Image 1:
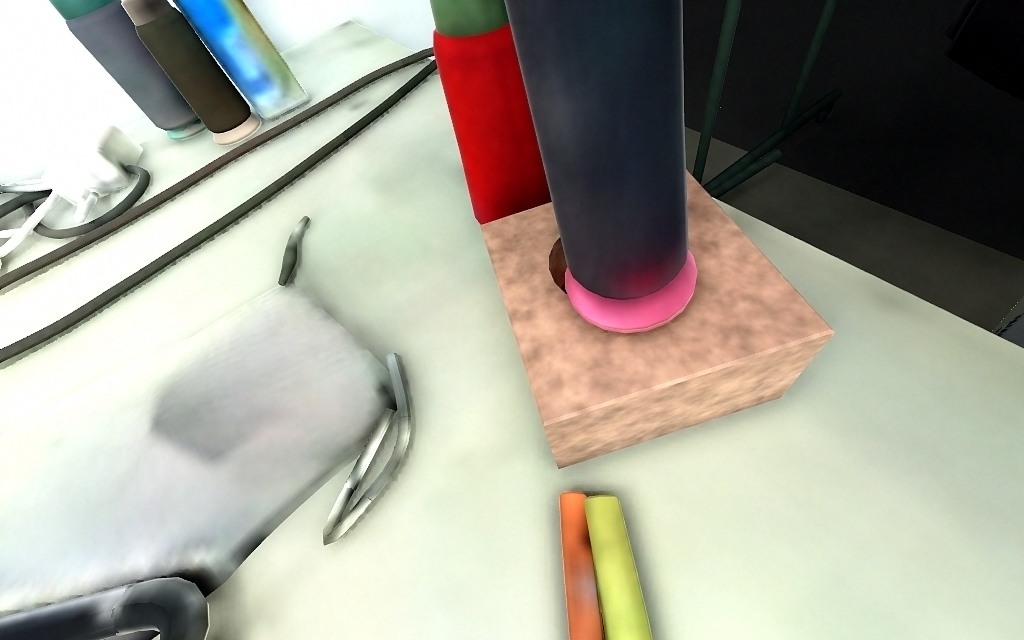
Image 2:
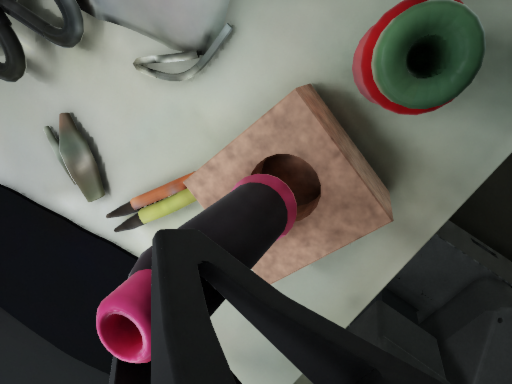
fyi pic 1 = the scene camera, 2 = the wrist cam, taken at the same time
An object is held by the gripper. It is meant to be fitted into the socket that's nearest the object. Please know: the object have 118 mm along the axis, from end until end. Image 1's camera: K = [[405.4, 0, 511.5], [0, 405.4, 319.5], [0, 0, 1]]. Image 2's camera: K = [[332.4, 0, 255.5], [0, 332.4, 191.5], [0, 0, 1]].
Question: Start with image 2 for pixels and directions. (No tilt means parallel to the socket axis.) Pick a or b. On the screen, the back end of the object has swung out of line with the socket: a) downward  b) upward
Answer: b
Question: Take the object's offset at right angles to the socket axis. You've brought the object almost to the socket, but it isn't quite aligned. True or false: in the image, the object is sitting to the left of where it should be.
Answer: True
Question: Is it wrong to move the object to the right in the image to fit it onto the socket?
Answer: No
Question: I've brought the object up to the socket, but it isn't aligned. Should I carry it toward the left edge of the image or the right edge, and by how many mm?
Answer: The right edge, 10.8 mm
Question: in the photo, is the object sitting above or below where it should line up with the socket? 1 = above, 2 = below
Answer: 2
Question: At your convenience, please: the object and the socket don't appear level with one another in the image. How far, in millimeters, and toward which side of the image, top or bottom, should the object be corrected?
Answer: Toward the top, 10.7 mm
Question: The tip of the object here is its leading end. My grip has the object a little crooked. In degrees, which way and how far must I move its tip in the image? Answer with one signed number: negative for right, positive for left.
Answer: 2°
